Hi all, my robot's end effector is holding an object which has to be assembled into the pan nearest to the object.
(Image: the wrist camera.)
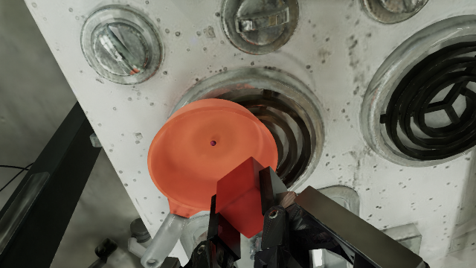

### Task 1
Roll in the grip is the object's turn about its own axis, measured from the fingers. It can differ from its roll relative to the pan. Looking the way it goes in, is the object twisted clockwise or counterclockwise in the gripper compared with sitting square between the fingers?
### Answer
It's twisted counterclockwise in the gripper.

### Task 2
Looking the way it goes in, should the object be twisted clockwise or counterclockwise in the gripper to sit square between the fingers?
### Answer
It should be twisted clockwise in the gripper.

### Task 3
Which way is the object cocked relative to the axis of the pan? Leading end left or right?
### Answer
right

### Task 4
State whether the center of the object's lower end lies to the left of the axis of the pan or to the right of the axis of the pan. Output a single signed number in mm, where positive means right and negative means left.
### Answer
21.6

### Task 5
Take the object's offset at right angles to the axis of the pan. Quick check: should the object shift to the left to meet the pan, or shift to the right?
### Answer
It should shift to the left.

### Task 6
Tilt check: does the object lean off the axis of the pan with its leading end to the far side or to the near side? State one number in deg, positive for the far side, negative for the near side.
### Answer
1

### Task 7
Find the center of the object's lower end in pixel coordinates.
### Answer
[248, 181]

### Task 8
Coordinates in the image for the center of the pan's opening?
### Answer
[213, 164]

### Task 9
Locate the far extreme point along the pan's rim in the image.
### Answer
[221, 207]

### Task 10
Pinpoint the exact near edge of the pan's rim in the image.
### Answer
[204, 110]

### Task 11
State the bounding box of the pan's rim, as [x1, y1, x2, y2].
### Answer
[151, 110, 273, 208]

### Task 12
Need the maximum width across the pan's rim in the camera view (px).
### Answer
123

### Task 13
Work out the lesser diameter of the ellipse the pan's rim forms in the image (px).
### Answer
97

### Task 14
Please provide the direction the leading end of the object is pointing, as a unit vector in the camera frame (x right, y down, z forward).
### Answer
[-0.02, -0.52, 0.85]

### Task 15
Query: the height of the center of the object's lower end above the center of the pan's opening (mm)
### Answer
22.6

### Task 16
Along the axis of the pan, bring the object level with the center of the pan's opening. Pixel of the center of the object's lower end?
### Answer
[244, 160]

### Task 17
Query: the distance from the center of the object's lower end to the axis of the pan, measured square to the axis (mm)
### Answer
21.6
